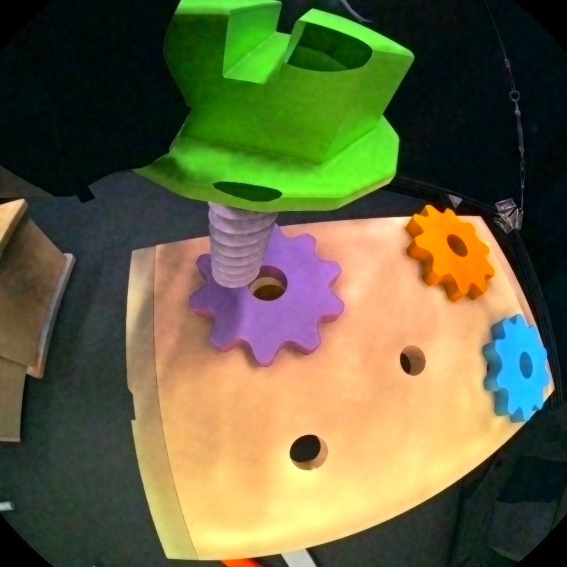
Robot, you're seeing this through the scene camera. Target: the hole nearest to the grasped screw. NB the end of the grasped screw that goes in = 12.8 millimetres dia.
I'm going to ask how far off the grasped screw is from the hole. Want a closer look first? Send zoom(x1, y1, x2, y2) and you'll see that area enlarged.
zoom(100, 90, 360, 350)
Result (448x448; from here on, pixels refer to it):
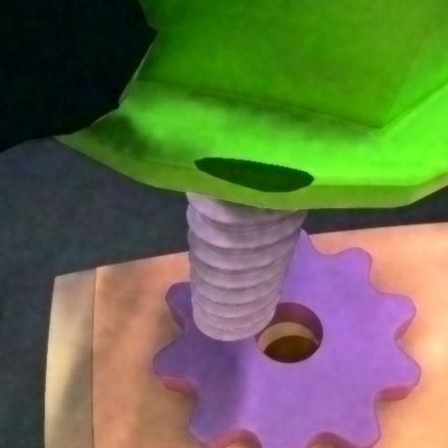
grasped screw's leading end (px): (229, 313)
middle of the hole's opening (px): (288, 331)
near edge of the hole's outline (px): (291, 362)
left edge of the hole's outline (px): (254, 333)
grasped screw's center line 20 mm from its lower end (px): (237, 239)
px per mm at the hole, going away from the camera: 4.6
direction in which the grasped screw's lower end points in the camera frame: [-0.22, 0.39, 0.90]
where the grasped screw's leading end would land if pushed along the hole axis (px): (237, 357)
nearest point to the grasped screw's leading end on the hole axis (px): (291, 283)
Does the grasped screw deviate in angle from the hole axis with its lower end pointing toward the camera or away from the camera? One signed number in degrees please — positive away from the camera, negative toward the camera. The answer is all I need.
5
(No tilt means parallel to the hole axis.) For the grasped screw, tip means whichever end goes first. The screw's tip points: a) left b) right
a
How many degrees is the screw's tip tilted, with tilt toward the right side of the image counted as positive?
-8°
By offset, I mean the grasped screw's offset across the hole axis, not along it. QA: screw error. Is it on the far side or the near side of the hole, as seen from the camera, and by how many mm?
Near side, 5 mm
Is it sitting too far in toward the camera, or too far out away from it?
Too far in toward the camera
